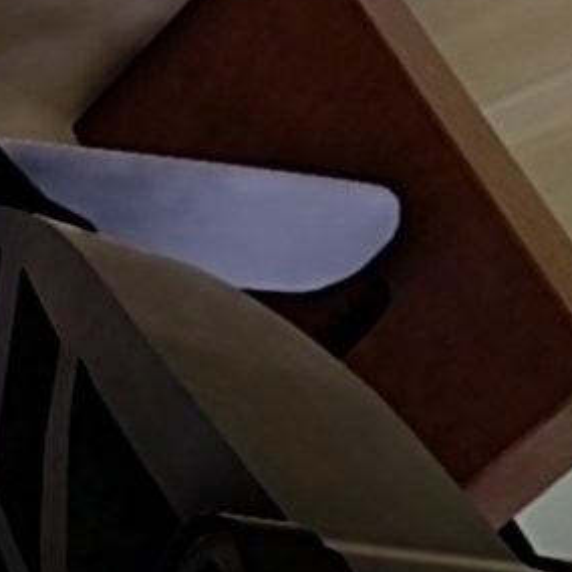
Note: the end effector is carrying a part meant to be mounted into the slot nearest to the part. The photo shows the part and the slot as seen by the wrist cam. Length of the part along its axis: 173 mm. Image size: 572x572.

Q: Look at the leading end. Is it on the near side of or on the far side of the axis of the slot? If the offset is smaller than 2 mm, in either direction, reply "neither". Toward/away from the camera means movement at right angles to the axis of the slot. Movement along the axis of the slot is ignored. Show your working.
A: Leading end at [372, 249], slot at [329, 340]
Gap along the axis ≈ 2.3 mm
Pushed straight in, it lands at [382, 252]
Its miss has a component of 28.6 px to the near side
Scale that way ≈ 5.83 px/mm
Offset = 28.6 / 5.83 = 4.9 mm
Final answer: Near side
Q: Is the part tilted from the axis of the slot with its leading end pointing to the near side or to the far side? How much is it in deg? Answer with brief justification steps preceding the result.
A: If it were straight, the part would be seen about 37° from end-on
It's seen about 32° from end-on
Its tail end leans 37 - 32 = 5° to the near side, so its leading end points to the far side
Final answer: 5° to the far side
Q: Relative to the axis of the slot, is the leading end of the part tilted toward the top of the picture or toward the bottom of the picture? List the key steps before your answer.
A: Leading end at [372, 249]
50 mm back along its center line: [121, 209]
If it were straight, that would be at [105, 164]
The difference has a component of 39.3 px toward the bottom of the picture
At about 9.42 px/mm, that's 39.3 / 9.42 = 4.2 mm
Its tail end leans asin(4.2 / 50) = 5° that way, so its leading end points toward the top of the picture
Final answer: Up
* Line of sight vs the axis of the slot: 37°
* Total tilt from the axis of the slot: 6°
